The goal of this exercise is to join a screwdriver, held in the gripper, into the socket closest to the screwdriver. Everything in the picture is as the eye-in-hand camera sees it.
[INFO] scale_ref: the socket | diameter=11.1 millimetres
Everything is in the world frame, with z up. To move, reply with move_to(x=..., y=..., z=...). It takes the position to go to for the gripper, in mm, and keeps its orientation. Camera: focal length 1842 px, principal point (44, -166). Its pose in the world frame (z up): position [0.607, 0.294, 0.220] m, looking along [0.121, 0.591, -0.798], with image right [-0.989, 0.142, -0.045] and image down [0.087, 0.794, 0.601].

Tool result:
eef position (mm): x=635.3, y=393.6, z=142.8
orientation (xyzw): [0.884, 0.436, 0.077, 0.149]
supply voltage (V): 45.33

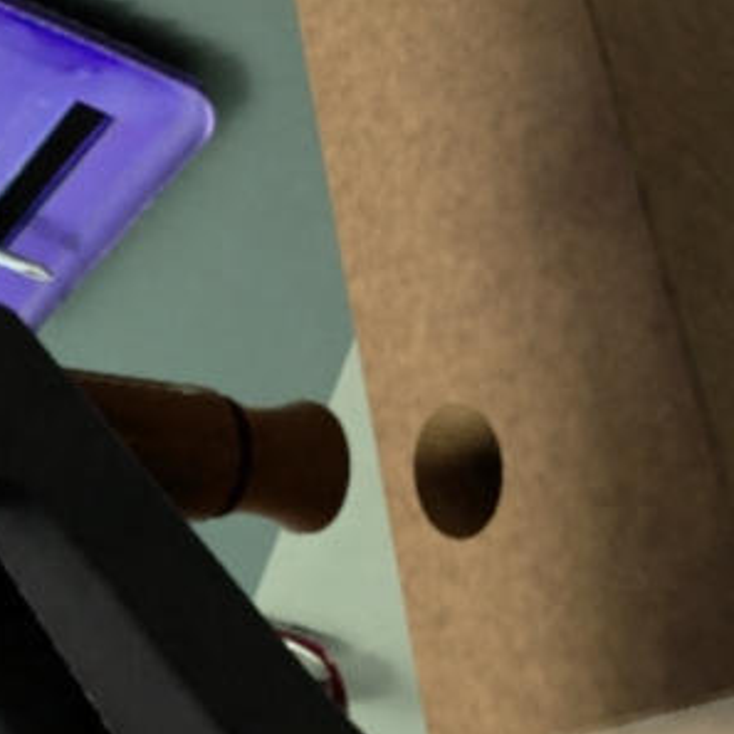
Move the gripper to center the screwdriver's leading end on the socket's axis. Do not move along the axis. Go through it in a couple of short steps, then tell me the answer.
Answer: Now at x=635.3, y=393.6, z=142.8
Move by x=5.7, y=5.2, z=-5.4
x: 635.3 + 5.7 = 641.0
y: 393.6 + 5.2 = 398.8
z: 142.8 - 5.4 = 137.4
Answer: move_to(x=641.0, y=398.8, z=137.4)
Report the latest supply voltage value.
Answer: 45.33 V
